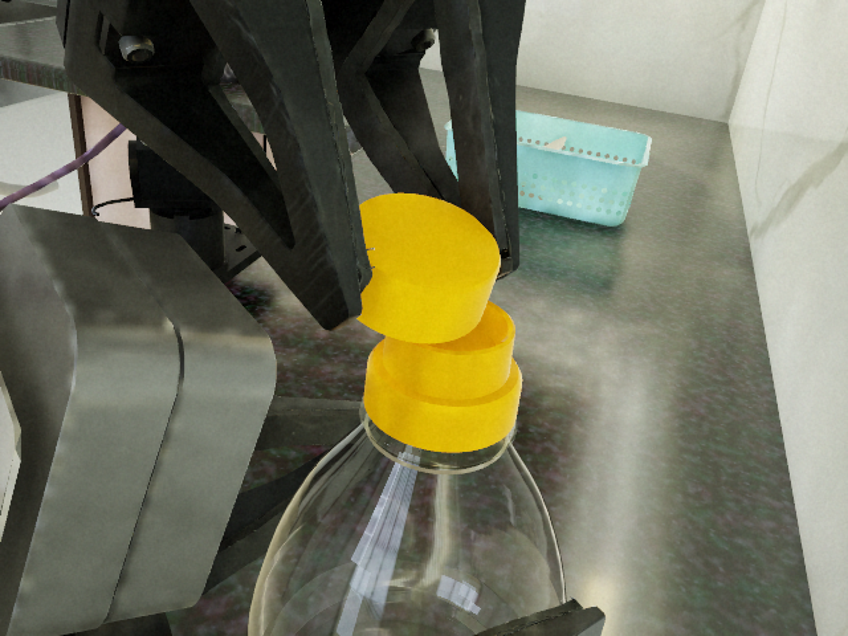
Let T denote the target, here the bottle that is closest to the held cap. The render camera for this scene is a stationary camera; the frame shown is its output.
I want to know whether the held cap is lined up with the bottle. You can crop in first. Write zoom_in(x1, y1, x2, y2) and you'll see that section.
zoom_in(230, 150, 580, 500)
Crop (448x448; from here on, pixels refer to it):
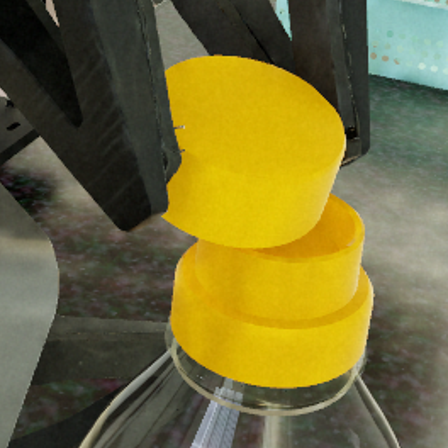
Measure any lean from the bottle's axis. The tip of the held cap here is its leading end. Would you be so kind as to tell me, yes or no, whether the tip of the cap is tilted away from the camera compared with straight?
Yes
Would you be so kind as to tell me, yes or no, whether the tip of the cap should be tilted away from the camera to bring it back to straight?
No
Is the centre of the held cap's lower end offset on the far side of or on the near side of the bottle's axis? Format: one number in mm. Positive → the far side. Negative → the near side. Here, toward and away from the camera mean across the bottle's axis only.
-0.7
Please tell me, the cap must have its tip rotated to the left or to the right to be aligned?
To the right.
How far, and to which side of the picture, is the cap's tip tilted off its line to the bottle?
8° to the left
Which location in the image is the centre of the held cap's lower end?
[229, 179]
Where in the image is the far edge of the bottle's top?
[286, 178]
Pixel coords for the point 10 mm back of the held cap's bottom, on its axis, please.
[245, 126]
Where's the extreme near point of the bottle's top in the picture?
[280, 260]
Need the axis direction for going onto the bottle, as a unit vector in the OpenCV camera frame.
[-0.11, 0.86, 0.49]
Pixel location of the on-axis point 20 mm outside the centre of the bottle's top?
[301, 94]
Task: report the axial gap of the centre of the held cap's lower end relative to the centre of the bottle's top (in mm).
5.4 mm
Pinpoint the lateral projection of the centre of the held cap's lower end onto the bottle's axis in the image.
[288, 184]
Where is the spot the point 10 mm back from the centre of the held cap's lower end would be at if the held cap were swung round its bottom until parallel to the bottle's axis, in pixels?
[236, 117]
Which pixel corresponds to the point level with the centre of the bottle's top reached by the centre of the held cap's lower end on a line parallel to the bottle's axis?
[226, 211]
